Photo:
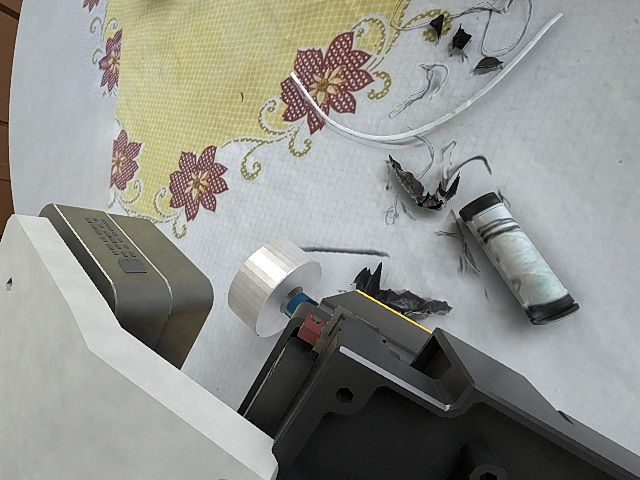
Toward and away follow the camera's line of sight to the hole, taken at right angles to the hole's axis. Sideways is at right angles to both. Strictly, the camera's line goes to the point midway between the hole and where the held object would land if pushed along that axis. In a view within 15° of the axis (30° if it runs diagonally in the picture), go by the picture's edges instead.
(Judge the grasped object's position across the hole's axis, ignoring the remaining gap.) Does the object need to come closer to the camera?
Yes.
